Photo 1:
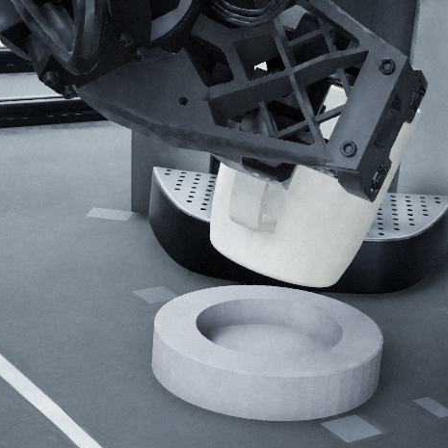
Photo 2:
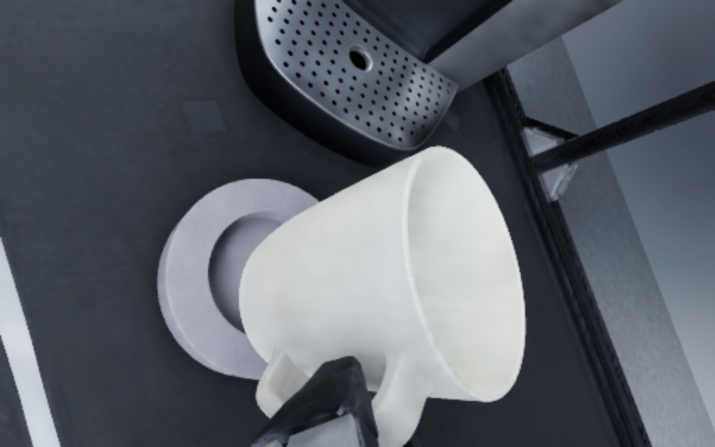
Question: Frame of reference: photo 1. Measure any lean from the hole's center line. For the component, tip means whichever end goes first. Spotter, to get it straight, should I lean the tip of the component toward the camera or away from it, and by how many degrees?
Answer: Away from the camera, 7°
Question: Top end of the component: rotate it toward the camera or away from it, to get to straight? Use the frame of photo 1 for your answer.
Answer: Toward
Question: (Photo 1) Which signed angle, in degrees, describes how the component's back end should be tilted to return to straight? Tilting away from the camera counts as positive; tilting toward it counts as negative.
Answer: -7°
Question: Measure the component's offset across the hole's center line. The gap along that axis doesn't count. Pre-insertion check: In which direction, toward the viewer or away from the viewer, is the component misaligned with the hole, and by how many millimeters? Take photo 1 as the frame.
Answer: Toward the viewer, 19.7 mm
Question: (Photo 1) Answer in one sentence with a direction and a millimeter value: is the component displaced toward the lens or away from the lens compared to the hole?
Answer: It is displaced 19.7 mm toward the lens.
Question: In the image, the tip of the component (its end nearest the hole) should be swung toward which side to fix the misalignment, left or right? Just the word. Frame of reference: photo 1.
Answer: right
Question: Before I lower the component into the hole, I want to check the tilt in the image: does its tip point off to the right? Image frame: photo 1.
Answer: No
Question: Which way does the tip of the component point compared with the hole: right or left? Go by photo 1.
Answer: Left
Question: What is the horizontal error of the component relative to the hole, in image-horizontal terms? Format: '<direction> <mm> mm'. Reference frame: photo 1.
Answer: left 1.4 mm
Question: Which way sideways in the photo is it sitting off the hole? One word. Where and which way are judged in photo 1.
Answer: left
